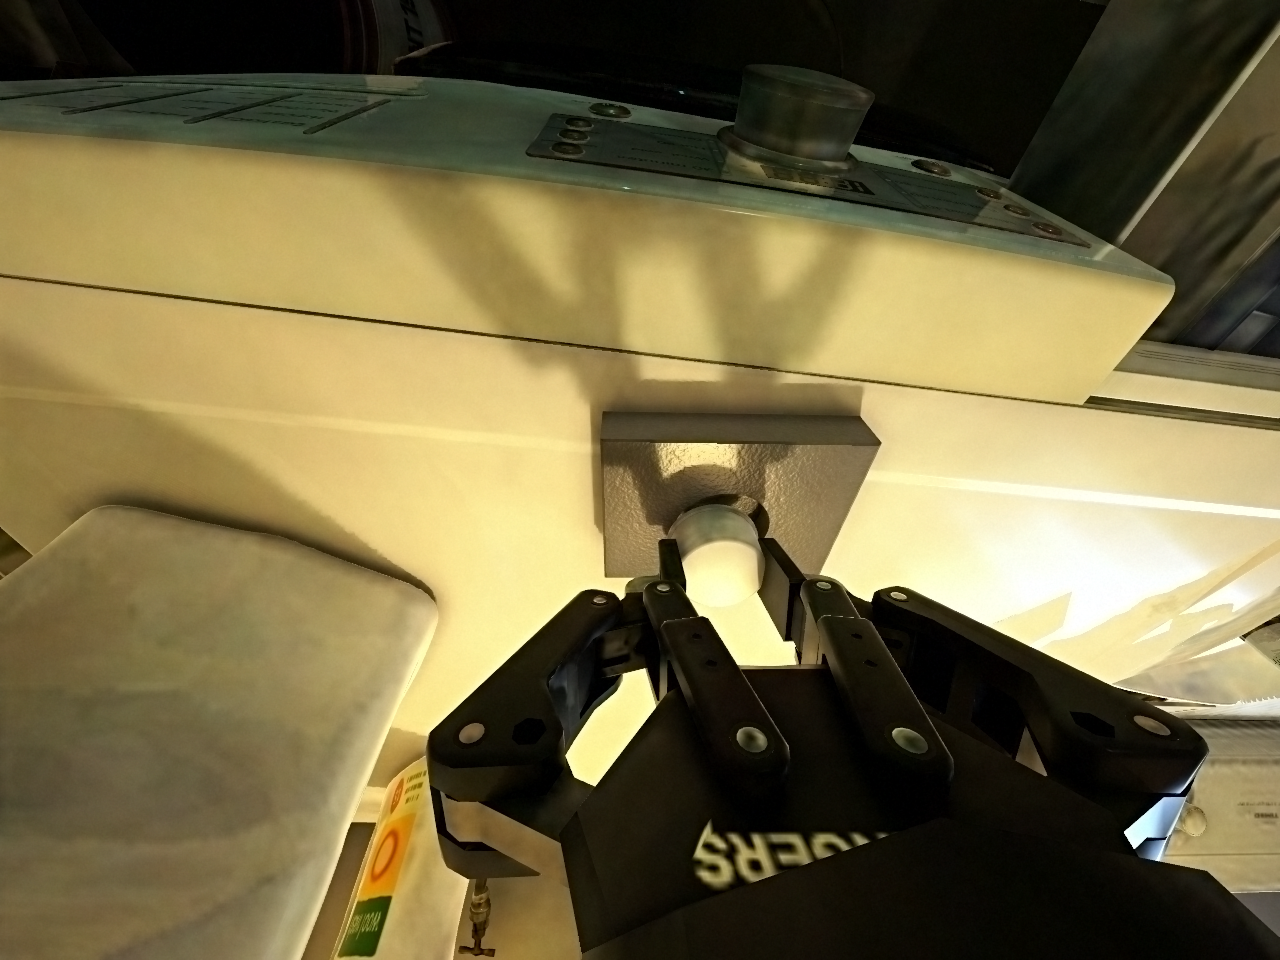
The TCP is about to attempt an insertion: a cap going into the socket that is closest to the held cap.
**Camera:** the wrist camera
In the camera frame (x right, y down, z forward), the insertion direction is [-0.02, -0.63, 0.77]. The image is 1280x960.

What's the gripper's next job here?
Tilt the cap's back end 10° away from the camera, pivoting on its leading end. Shift the cap 5.1 mm right. Then guide it straight in.
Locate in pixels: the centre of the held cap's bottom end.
(711, 541)
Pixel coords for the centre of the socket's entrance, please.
(721, 529)
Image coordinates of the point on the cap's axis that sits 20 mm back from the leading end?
(720, 574)
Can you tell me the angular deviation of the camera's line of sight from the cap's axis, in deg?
38°
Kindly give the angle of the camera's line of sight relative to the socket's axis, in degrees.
47°
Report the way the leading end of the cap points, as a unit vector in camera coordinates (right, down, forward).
[-0.01, -0.48, 0.87]
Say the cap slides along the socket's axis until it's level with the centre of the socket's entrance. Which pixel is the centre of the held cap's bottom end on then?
(709, 531)
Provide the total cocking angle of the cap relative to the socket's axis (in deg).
10°
